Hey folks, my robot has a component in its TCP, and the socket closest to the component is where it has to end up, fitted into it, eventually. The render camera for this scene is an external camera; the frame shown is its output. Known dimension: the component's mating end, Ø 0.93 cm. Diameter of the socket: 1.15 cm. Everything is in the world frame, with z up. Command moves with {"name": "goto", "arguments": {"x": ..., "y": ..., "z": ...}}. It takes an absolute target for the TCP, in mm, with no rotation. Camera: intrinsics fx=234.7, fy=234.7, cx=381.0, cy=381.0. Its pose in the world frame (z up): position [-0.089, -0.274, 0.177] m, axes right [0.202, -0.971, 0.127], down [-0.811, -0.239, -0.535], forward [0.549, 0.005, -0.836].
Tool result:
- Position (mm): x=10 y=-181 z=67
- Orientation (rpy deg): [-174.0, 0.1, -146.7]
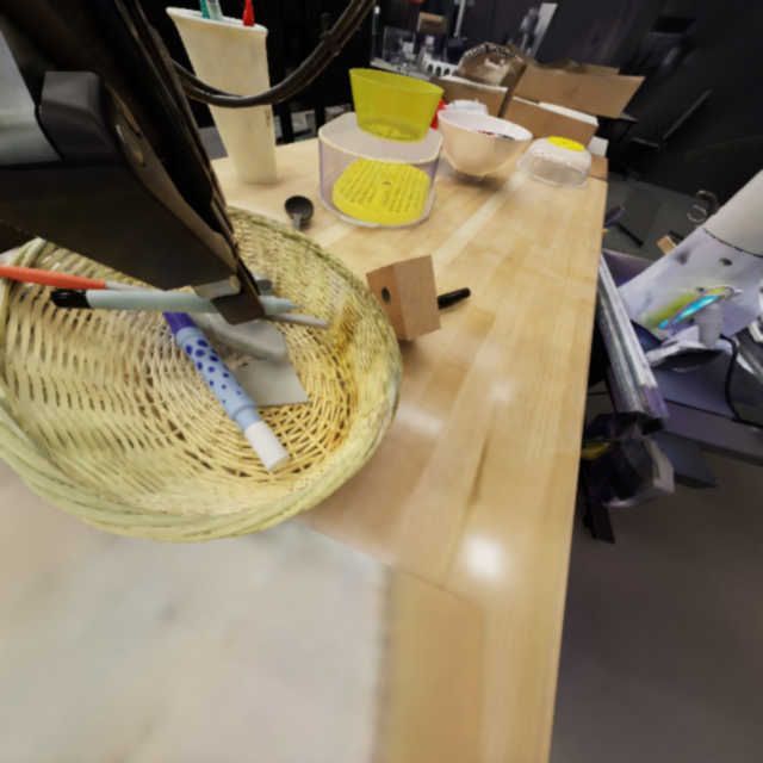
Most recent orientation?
[-174.0, 0.1, -146.7]
